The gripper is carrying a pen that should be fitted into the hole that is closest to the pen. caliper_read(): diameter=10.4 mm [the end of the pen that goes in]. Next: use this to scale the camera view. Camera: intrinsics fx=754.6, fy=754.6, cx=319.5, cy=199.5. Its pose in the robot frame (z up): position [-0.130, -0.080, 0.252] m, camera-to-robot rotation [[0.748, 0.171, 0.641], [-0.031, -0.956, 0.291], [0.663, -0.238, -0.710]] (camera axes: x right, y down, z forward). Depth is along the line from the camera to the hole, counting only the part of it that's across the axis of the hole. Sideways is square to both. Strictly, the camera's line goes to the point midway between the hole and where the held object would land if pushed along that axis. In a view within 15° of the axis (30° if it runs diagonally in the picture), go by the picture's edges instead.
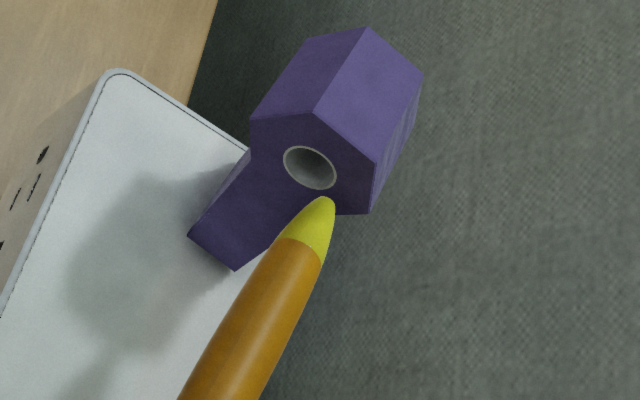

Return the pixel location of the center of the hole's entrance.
(309, 168)

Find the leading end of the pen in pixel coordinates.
(326, 203)

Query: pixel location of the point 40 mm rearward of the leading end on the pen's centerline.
(242, 356)

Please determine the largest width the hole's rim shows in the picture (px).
53 px

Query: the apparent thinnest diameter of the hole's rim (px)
33 px

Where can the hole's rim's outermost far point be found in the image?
(301, 182)

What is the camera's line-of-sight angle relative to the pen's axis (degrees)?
49°

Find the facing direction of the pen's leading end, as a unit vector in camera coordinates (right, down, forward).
[0.37, -0.66, 0.65]

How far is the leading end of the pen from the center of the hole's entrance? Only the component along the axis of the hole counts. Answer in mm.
6.1 mm

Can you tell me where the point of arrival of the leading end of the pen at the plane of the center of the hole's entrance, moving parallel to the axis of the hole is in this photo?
(337, 183)

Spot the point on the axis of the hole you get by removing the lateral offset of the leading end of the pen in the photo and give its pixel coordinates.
(297, 187)

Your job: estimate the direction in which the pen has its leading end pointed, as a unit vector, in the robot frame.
[0.58, 0.81, -0.06]

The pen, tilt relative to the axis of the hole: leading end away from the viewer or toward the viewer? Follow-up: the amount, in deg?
Away, 4°

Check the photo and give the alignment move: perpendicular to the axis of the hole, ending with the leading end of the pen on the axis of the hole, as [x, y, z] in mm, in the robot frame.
[-4.8, 3.3, -3.3]

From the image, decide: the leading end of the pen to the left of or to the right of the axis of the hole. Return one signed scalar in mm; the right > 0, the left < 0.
6.7

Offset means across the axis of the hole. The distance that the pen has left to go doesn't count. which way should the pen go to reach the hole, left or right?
left
